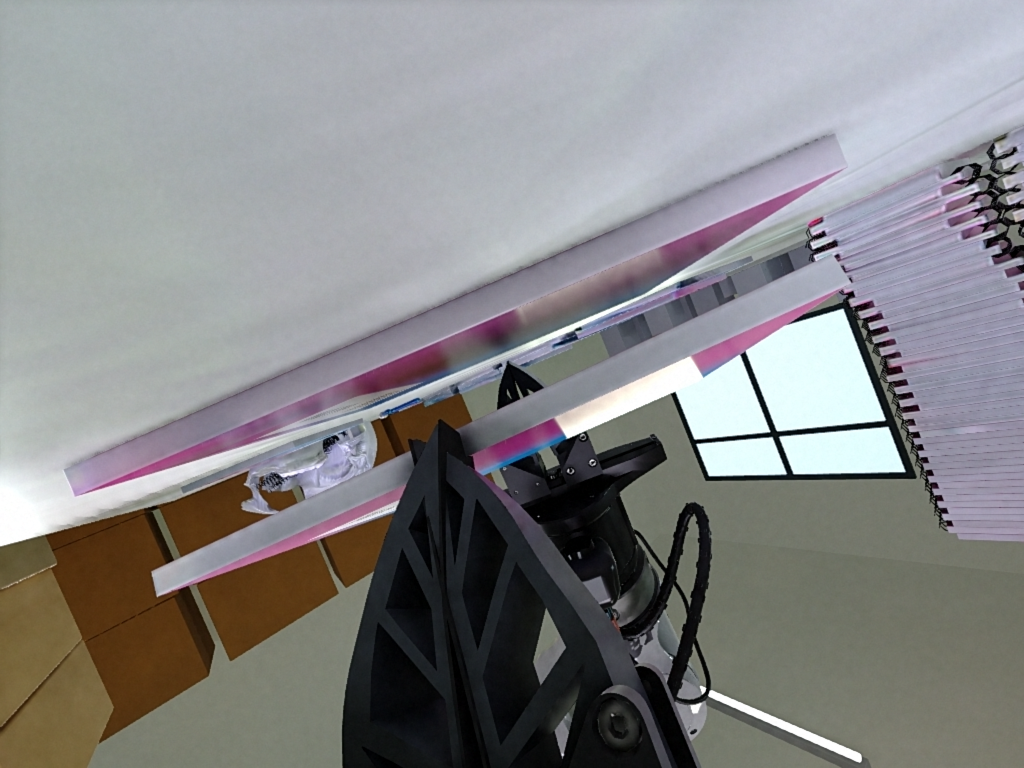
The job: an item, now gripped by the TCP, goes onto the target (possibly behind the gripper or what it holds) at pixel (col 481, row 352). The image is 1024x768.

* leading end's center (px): [514, 435]
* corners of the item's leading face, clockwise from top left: [151, 571], [832, 253], [693, 369], [415, 493]
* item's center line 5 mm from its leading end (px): [519, 446]
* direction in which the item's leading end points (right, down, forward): [-0.39, -0.90, 0.20]
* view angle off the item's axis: 84.9°
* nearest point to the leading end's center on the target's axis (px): [515, 435]
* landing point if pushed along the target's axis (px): [480, 352]

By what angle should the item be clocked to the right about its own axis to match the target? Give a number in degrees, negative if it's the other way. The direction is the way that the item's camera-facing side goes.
4.6

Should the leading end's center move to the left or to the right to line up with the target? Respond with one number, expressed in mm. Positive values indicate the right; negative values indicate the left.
0.6

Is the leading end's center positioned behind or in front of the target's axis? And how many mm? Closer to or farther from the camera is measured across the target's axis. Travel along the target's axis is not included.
Unclear from this view: probably between 16.0 mm in front and 11.0 mm behind. A closer look or another angle would help.

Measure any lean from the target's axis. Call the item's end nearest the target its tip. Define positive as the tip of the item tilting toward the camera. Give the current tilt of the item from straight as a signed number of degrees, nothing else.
-13.6
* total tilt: 13.6°
